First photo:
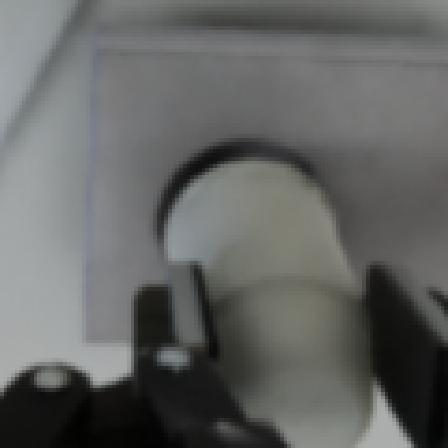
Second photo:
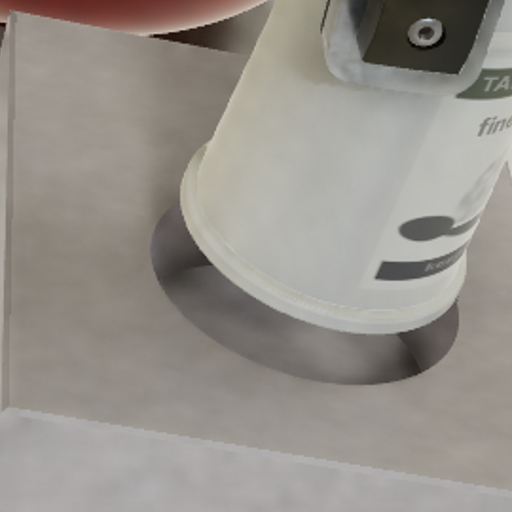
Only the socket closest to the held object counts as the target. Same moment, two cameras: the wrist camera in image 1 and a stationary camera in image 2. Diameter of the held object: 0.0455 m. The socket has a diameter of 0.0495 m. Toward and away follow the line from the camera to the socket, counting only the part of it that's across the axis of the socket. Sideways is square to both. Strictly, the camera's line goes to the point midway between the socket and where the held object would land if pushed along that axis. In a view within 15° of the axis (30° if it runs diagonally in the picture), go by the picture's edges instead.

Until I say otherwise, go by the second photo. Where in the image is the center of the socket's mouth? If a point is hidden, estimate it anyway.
(305, 280)

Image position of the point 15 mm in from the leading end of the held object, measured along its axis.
(354, 158)

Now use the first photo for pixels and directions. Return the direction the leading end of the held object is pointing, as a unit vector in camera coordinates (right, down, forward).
[0.02, -0.37, 0.93]

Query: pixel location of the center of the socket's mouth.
(243, 223)

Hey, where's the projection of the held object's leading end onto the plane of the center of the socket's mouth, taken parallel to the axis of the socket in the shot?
(242, 222)

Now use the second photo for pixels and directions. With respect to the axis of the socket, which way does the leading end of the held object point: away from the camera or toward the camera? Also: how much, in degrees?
2 degrees away

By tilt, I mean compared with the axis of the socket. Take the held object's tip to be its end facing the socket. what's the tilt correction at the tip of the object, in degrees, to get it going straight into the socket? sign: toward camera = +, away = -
+2°

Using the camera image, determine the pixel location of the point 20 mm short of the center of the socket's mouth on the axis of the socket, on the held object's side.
(341, 176)

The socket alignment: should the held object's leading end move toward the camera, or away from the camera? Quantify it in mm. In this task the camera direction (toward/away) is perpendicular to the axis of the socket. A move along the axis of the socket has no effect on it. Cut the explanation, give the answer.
0 mm

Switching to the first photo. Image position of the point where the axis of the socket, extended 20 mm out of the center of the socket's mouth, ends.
(259, 255)

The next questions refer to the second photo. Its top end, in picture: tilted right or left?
right

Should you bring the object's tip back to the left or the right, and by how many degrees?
The right, 4°

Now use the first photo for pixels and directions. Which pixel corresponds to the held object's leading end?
(249, 236)

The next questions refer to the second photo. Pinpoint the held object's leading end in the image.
(320, 233)

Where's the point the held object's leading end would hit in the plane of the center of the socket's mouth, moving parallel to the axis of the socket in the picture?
(304, 281)

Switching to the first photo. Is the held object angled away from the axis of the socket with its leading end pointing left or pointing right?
right

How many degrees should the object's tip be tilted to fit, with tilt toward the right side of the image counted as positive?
-4°
